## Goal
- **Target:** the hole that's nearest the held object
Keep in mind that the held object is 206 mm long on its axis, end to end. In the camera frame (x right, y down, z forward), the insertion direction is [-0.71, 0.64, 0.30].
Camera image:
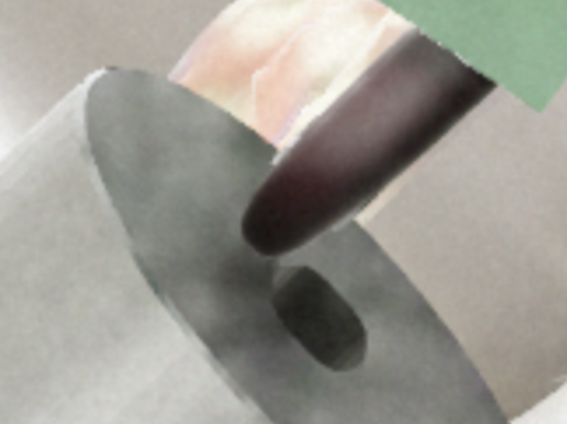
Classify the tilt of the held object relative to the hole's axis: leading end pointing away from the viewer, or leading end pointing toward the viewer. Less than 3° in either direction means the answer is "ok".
Away
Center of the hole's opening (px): [319, 317]
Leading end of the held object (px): [261, 235]
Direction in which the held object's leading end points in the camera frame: [-0.63, 0.57, 0.53]
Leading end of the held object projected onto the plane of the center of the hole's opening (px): [248, 247]
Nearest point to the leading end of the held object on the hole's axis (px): [332, 305]
